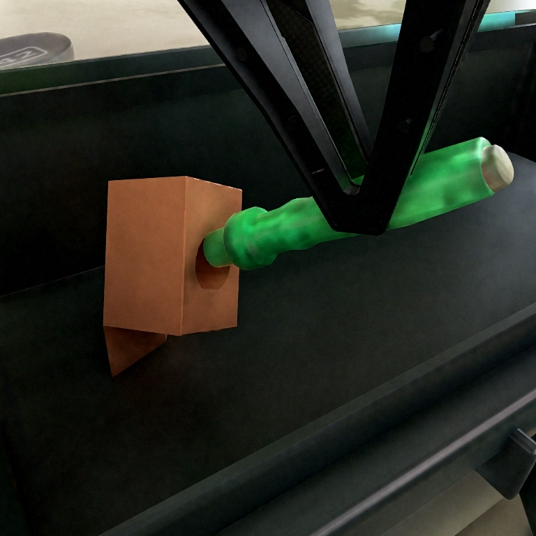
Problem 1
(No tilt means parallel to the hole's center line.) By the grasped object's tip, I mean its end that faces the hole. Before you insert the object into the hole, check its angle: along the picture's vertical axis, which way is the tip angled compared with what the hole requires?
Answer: Down

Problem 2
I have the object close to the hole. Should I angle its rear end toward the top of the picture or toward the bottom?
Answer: Bottom

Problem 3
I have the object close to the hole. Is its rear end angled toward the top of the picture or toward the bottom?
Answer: Top

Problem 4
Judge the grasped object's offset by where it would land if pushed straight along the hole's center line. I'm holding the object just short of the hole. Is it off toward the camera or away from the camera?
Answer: It's off toward the camera.

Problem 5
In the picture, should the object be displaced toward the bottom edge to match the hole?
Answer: Yes

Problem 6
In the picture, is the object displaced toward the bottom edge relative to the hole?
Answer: No

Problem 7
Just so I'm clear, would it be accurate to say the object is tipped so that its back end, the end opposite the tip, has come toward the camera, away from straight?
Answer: Yes
